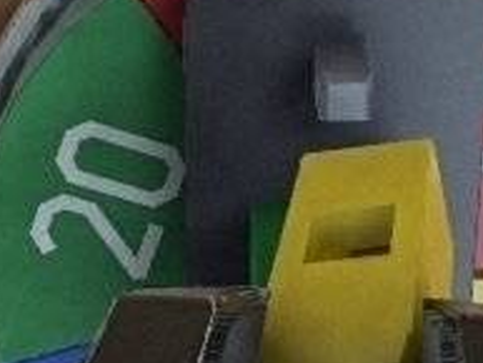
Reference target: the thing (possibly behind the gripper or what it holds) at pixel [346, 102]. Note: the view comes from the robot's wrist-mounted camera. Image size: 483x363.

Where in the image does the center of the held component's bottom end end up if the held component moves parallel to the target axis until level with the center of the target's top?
(358, 108)
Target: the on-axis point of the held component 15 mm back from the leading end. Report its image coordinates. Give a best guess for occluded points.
(367, 277)
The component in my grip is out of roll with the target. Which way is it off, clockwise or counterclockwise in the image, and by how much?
Counterclockwise, by 13°.
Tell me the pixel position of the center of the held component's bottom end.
(379, 202)
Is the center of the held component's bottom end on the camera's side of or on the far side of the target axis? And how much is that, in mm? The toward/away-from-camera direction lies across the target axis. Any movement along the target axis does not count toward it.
1.1 mm to the far side
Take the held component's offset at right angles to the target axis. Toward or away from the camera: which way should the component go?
Toward the camera
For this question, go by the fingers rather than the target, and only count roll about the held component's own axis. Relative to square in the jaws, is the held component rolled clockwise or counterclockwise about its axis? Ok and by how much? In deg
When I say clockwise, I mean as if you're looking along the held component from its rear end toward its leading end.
13° counterclockwise
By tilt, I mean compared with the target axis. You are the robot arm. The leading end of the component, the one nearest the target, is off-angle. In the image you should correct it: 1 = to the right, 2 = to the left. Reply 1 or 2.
2
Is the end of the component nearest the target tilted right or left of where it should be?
right
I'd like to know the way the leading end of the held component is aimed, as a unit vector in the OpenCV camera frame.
[0.05, -0.42, 0.91]
